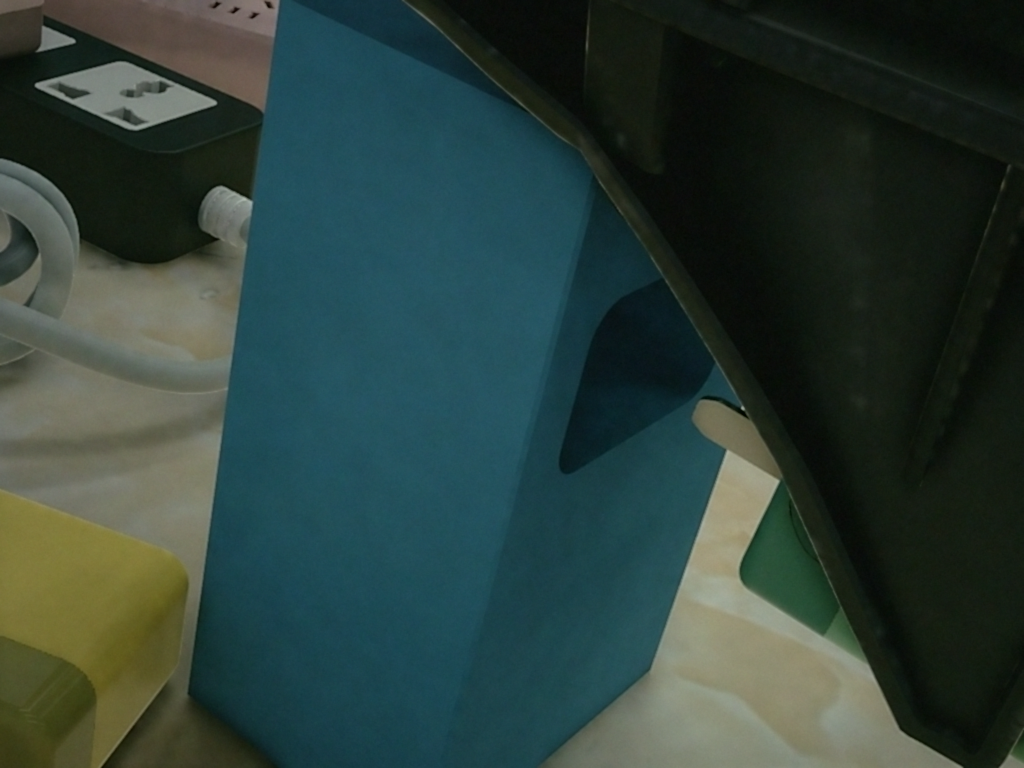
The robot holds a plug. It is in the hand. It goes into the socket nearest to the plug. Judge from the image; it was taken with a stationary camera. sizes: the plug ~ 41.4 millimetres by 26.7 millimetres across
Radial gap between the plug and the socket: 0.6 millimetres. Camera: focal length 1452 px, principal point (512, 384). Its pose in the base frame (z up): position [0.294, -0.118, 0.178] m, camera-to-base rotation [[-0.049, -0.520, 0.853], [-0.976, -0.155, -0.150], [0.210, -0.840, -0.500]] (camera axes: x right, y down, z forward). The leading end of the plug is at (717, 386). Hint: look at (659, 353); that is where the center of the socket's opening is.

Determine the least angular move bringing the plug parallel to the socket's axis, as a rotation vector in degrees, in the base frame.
[-4, 4, -6]
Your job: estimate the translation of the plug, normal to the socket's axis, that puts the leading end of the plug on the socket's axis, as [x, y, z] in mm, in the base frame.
[0.1, -0.1, 0.1]
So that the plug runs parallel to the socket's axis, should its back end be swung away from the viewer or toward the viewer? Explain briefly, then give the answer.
If it were straight, the plug would be seen about 71° from end-on
It's seen about 79° from end-on
Its back end leans 79 - 71 = 8° away from the viewer, so its leading end points toward the viewer
=> Toward
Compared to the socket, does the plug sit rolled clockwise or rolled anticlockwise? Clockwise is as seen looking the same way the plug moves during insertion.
Anticlockwise
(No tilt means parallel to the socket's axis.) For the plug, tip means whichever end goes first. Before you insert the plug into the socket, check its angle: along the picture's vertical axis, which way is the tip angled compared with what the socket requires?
Up
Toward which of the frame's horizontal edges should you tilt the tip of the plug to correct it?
Toward the bottom edge
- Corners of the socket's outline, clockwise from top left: (600, 307), (758, 231), (706, 390), (550, 486)
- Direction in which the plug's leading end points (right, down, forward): [-0.81, -0.50, 0.30]
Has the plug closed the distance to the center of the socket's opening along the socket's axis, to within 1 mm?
No
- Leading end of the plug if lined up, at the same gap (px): (717, 385)
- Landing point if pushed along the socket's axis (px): (658, 354)
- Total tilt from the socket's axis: 8°
